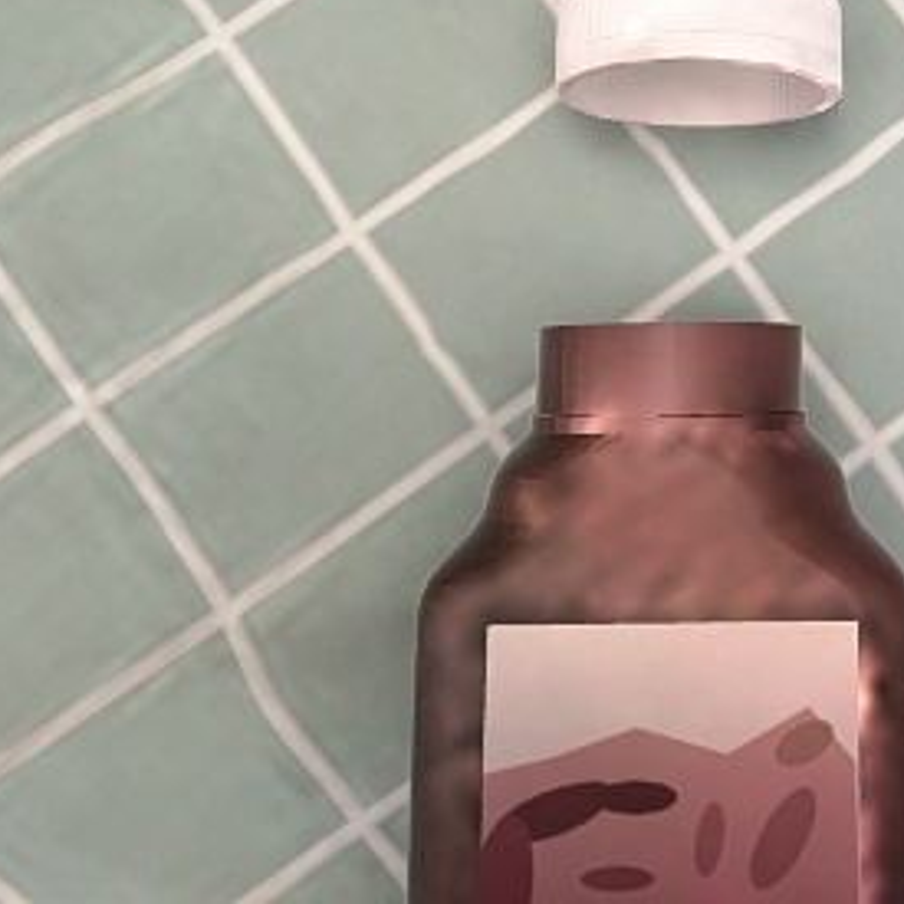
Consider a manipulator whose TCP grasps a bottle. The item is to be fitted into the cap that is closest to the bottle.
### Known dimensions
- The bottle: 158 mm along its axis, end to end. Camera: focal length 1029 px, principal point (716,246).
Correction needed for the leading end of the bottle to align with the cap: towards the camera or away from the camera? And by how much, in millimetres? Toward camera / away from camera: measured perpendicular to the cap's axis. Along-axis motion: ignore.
away, 2.4 mm
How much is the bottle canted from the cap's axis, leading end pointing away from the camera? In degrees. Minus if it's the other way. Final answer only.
1
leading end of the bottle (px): (670,327)
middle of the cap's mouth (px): (699,97)
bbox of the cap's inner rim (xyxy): [571, 62, 827, 124]
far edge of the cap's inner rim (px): (697,124)
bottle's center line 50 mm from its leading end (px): (671,705)
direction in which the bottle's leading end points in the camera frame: [-0.01, -0.99, 0.12]
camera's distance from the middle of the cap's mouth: 14.9 cm
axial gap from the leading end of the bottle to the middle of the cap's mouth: 32.9 mm
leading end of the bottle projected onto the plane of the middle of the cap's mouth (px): (673,93)
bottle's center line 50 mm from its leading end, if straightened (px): (667,703)
